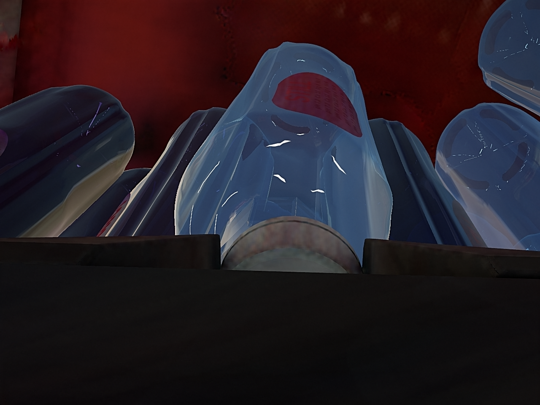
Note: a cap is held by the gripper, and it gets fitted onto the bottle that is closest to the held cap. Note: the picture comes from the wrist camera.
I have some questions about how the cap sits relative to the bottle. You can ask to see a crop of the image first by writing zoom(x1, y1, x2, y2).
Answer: zoom(190, 115, 480, 405)
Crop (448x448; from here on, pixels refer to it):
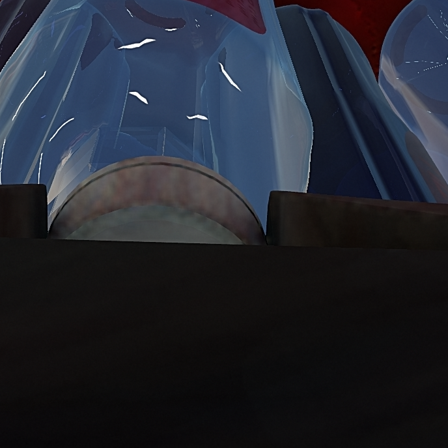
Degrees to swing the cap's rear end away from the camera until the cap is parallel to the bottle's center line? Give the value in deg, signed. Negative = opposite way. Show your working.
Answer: If it were straight, the cap would be seen about 27° from end-on
It's seen about 23° from end-on
Its rear end leans 27 - 23 = 4° towards the camera, so its leading end points away from the camera
Answer: 4
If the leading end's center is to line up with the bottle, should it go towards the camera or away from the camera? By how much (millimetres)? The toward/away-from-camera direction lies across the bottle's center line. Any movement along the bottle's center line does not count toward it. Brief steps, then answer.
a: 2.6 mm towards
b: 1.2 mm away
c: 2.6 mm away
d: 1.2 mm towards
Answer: Leading end at (156, 261), bottle at (128, 242)
Gap along the axis ≈ 2.4 mm
Pushed straight on, it lands at (156, 254)
Its miss has a component of 7.7 px away from the camera
Scale that way ≈ 6.16 px/mm
Offset = 7.7 / 6.16 = 1.2 mm
Answer: d
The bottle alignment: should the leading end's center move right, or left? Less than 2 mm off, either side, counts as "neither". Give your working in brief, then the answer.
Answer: Leading end at (156, 261), bottle at (128, 242)
Gap along the axis ≈ 2.4 mm
Pushed straight on, it lands at (156, 254)
Its miss has a component of 29.5 px right
Scale that way ≈ 6.84 px/mm
Offset = 29.5 / 6.84 = 4.3 mm
Answer: left
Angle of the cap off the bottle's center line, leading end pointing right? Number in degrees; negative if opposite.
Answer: -1
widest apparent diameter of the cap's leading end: 223 px
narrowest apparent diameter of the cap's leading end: 206 px
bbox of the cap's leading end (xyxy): [45, 154, 268, 362]
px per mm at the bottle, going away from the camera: 6.2
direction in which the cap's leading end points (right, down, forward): [0.05, -0.26, 0.96]
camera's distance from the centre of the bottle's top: 14.2 cm
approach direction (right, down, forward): [0.07, -0.34, 0.94]
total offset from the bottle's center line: 4.5 mm
